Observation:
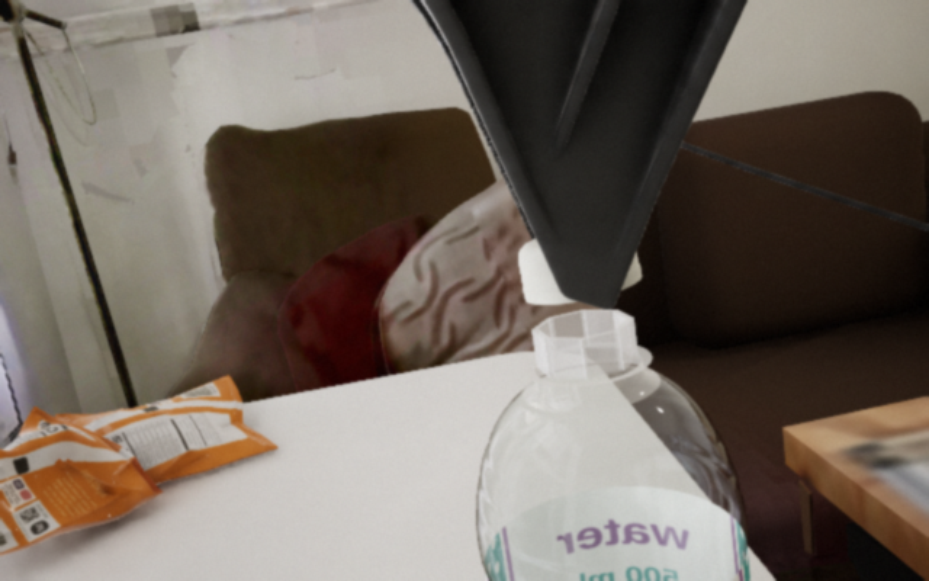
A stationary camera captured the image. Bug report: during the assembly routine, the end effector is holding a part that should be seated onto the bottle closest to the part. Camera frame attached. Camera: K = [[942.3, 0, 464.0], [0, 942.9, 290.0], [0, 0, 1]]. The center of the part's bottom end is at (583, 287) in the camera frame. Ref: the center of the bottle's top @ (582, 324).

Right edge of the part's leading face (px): (641, 275)
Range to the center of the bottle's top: 21.8 cm
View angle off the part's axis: 78°
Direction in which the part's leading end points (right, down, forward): [0.22, 0.96, 0.19]
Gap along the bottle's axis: 5.2 mm
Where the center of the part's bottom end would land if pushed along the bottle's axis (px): (585, 307)

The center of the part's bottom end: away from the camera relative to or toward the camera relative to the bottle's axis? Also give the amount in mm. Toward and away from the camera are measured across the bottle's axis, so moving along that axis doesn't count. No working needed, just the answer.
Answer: 13.2 mm away

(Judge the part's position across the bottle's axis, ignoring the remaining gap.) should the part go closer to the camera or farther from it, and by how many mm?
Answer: closer to the camera, 13.2 mm

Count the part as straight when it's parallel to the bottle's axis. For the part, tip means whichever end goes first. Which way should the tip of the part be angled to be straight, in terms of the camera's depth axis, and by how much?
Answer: Away from the camera, 2°

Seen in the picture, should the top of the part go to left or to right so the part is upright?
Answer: right

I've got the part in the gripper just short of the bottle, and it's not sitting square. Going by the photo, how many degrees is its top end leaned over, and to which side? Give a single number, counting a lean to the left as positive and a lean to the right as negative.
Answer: 4°
